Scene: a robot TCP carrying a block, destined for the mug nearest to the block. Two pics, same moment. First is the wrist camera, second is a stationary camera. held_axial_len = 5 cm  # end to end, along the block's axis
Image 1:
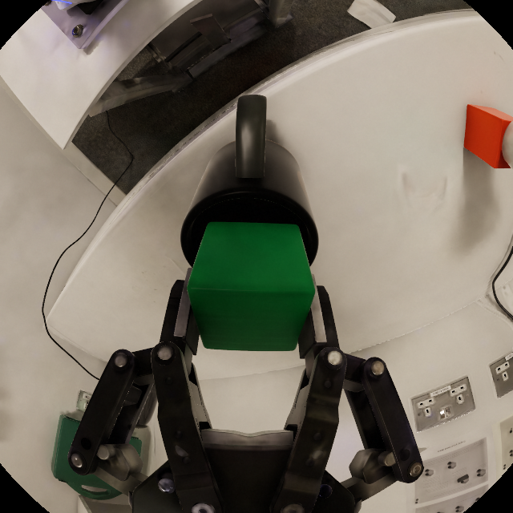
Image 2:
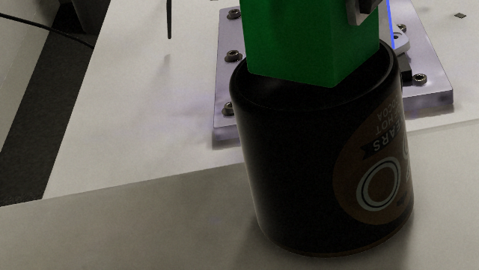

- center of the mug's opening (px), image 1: (248, 253)
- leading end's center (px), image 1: (252, 257)
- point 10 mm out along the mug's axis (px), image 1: (247, 265)
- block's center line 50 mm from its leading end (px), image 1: (250, 327)
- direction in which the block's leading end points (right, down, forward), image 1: [0.00, -0.63, 0.78]
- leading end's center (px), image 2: (314, 61)
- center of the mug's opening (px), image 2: (311, 67)
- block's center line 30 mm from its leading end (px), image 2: (309, 5)
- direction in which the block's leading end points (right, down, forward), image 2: [0.12, 0.87, 0.48]
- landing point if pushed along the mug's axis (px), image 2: (315, 67)
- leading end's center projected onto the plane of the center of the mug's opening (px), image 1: (252, 252)
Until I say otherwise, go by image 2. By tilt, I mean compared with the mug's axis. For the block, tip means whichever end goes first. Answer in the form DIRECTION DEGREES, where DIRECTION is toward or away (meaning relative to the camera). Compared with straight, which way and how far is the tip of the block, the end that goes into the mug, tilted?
toward 5
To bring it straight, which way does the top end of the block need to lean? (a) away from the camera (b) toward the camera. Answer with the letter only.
b
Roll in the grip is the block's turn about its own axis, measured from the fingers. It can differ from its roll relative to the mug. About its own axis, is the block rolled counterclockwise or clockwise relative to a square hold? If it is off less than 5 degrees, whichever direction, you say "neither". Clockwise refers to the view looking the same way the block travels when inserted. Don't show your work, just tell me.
neither
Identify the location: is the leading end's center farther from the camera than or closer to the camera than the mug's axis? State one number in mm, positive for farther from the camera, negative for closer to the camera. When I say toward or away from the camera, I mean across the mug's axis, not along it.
-1.1
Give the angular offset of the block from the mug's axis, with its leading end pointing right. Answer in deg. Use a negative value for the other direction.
-4
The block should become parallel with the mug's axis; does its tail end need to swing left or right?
left
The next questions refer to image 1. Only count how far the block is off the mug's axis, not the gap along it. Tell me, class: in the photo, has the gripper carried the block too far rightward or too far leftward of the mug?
It has carried it too far rightward.
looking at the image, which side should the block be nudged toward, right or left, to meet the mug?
left
